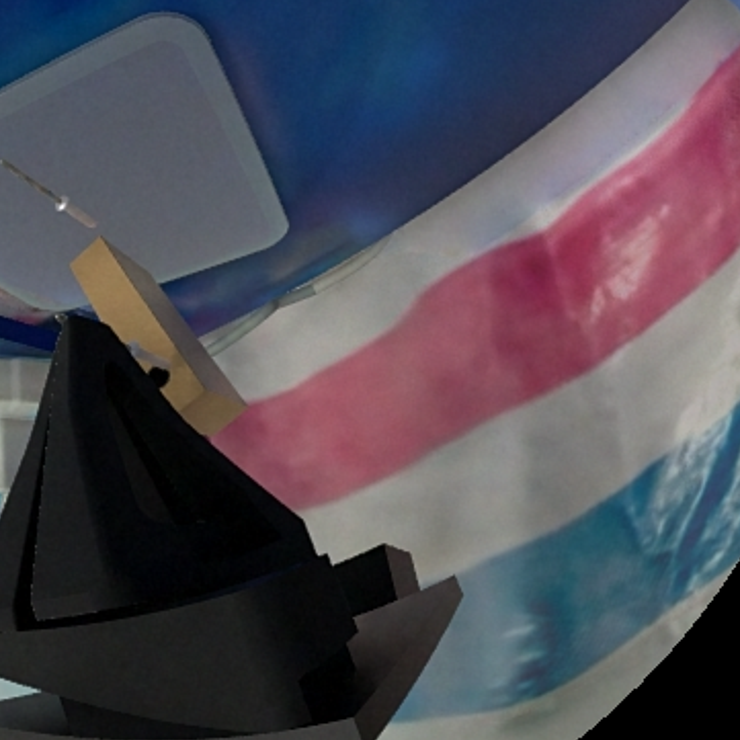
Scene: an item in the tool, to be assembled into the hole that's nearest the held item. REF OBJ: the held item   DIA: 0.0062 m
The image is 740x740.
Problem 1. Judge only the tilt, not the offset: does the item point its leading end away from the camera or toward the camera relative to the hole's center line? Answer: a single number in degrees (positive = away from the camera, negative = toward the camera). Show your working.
If it were straight, the item would be seen about 31° from end-on
It's seen about 43° from end-on
Its tail end leans 43 - 31 = 12° away from the camera, so its leading end points toward the camera
Final answer: -12
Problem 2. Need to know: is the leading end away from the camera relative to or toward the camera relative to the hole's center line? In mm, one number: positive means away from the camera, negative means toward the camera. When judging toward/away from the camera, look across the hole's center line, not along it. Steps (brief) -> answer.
Leading end at (169, 366), hole at (157, 376)
Gap along the axis ≈ 2.0 mm
Pushed straight in, it lands at (172, 367)
Its miss has a component of 8.9 px toward the camera
Scale that way ≈ 2.66 px/mm
Offset = 8.9 / 2.66 = 3.3 mm
Final answer: -3.3
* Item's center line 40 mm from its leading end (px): (74, 324)
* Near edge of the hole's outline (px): (166, 380)
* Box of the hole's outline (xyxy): [148, 366, 167, 387]
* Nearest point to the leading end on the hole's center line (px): (154, 375)
